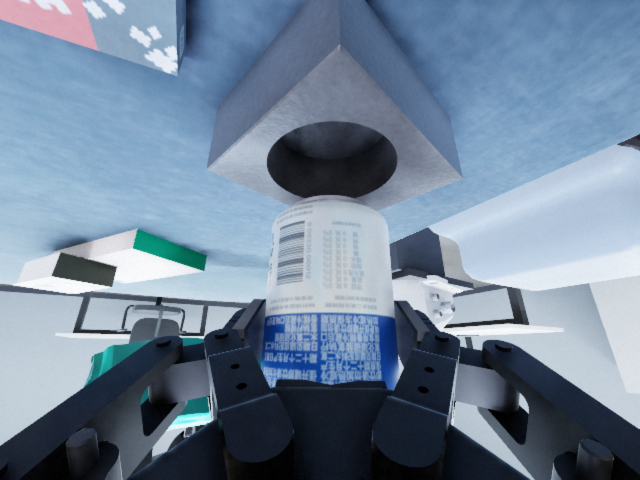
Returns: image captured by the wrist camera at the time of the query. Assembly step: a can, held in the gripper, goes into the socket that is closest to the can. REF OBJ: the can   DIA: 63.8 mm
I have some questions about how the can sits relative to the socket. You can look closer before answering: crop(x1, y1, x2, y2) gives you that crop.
crop(160, 40, 530, 410)
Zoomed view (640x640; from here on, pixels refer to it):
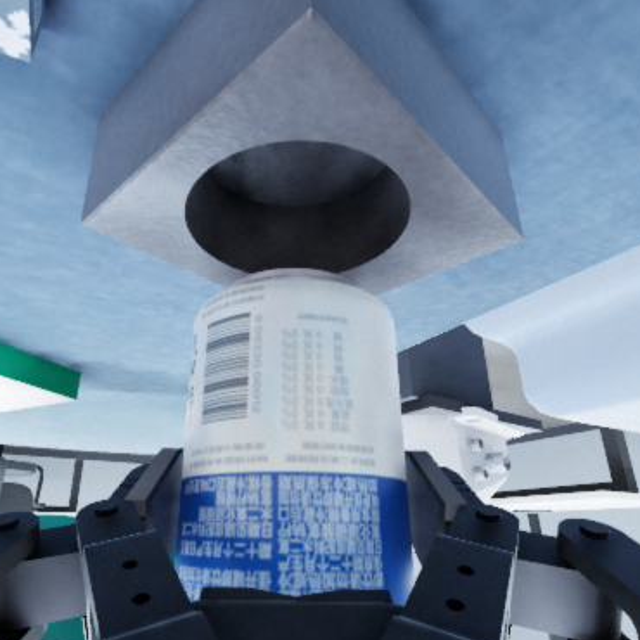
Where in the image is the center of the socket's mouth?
[296, 224]
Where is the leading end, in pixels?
[293, 303]
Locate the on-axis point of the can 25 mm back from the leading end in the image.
[293, 375]
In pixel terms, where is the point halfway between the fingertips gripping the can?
[293, 481]
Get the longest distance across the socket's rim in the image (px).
226
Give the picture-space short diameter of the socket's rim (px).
137
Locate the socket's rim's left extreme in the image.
[187, 226]
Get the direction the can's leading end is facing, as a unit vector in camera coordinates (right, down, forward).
[0.01, -0.94, 0.35]
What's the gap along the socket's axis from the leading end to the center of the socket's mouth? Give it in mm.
16.0 mm
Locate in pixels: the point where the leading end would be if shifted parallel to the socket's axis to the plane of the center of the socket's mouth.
[292, 261]
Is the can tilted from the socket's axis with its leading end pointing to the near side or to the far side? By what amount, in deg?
1° to the near side
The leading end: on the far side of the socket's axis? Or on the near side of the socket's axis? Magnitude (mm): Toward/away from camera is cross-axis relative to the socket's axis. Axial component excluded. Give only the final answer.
21.7 mm to the far side
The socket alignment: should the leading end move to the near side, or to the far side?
near side
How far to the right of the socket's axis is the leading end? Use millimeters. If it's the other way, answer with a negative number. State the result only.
-1.4
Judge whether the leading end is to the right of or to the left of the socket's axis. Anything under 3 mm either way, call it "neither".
neither
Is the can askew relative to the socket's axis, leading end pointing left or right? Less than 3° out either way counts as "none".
none
